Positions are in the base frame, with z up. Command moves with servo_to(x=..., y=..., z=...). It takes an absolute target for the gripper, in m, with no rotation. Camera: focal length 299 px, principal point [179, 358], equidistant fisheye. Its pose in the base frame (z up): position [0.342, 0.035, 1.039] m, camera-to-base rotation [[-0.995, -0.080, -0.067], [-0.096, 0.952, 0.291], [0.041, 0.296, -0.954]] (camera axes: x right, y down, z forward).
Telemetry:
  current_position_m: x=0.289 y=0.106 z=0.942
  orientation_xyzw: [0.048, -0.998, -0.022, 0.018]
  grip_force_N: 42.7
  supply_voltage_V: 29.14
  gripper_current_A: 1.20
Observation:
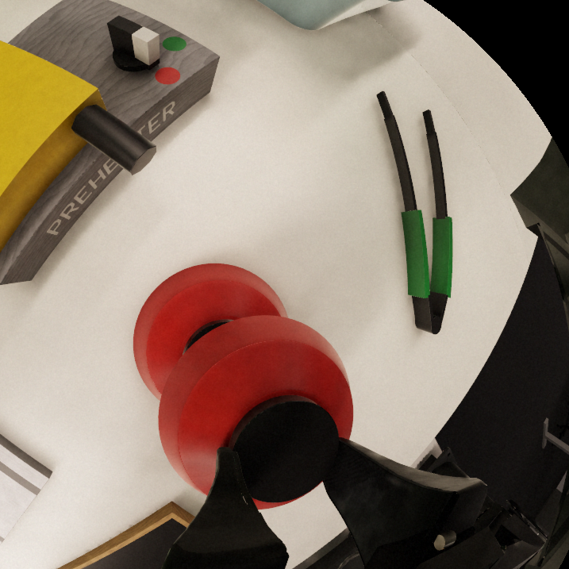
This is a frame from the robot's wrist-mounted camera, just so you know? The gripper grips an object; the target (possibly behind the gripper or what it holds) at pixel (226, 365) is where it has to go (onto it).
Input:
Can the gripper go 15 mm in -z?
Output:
servo_to(x=0.289, y=0.106, z=0.927)
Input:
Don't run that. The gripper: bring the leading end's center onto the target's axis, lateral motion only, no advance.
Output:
servo_to(x=0.308, y=0.084, z=0.942)
